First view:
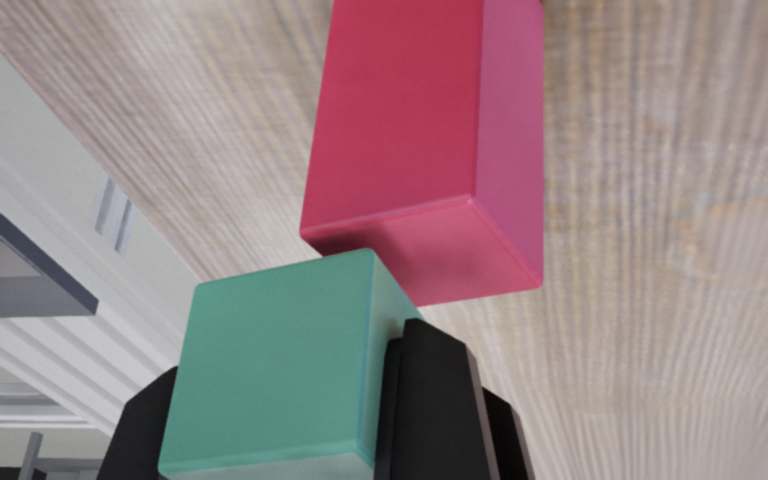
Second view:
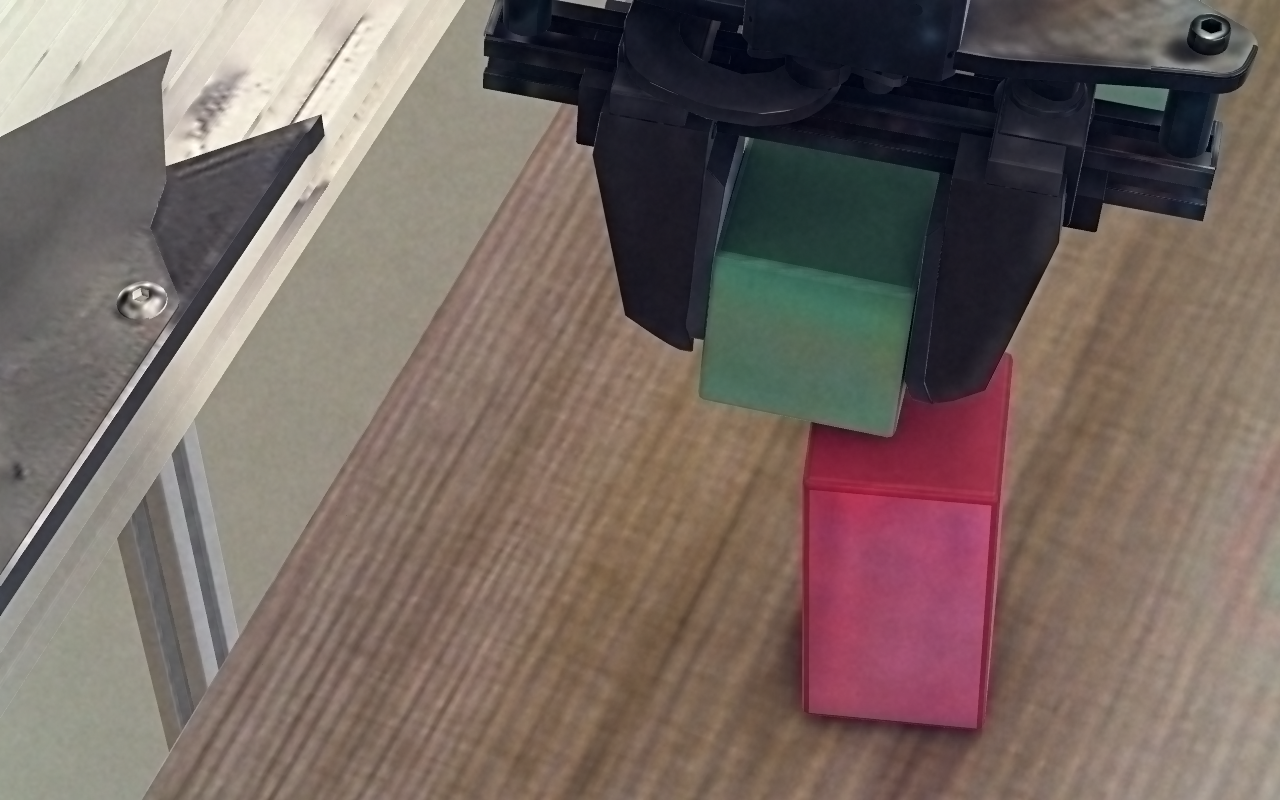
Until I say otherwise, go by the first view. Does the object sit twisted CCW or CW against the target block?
It sits twisted 5° CW.
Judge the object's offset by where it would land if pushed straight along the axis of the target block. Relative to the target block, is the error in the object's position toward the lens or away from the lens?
Away from the lens
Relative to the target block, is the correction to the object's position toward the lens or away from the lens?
Toward the lens
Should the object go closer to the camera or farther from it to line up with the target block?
Closer
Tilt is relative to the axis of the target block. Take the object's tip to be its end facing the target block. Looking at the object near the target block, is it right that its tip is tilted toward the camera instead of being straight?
No
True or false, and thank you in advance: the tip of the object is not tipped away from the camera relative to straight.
False
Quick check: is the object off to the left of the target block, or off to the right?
It's off to the left.
